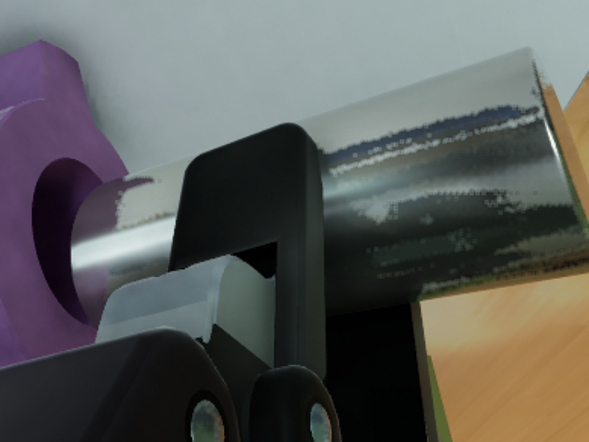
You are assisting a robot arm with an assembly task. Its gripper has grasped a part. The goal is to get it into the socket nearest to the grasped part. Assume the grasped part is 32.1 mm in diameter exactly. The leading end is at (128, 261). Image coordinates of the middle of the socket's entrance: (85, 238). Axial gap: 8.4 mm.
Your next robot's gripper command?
Tilt the part's back end 12.0° away from the camera, pivoting on its leading end. Move the part 6.7 mm up in the image and 1.0 mm away from the camera. Then push it straight in.
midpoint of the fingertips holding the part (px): (303, 205)
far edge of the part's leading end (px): (174, 245)
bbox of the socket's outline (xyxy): [31, 157, 129, 326]
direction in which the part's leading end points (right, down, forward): [-0.83, 0.31, 0.46]
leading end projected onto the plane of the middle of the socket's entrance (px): (91, 272)
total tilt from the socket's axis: 12.1°
